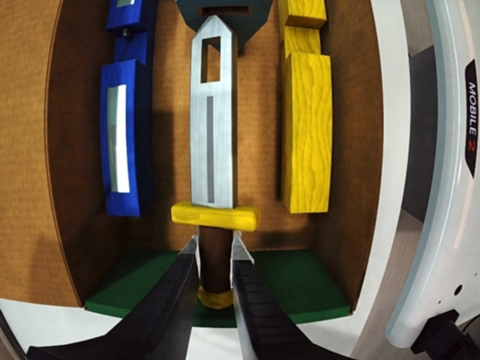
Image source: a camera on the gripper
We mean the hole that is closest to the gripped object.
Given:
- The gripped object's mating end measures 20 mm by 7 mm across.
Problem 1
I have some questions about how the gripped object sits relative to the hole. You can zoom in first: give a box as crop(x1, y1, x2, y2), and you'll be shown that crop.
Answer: crop(110, 0, 300, 190)
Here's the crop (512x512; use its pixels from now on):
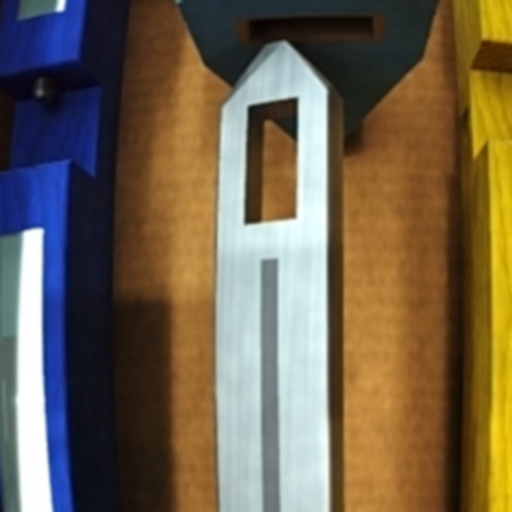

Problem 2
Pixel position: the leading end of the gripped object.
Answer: (282,48)

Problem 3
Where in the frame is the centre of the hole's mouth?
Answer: (310,29)

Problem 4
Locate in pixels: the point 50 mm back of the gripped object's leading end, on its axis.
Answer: (278,324)

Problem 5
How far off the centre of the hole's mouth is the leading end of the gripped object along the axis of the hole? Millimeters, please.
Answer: 0.9 mm

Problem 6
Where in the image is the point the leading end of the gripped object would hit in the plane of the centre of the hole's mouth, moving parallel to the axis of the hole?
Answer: (282,44)

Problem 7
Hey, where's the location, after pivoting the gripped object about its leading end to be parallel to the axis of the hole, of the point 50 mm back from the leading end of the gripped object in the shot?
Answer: (281,325)

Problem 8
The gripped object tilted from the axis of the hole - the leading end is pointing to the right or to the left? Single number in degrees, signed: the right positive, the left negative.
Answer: 1

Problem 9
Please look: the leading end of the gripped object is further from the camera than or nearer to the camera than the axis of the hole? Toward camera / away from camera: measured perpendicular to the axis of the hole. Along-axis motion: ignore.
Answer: further

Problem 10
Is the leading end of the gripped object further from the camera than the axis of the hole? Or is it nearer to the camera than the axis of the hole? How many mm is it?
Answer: further, 5.3 mm

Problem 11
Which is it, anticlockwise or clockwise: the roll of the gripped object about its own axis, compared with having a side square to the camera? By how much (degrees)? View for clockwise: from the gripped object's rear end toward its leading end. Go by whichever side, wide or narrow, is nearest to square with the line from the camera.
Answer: anticlockwise, 22°

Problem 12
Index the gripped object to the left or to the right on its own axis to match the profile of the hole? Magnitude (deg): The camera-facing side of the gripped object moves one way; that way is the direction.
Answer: right, 17°

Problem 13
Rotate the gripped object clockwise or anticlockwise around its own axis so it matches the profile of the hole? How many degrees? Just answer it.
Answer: clockwise, 17°

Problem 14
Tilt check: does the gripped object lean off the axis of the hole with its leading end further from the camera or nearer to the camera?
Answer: further
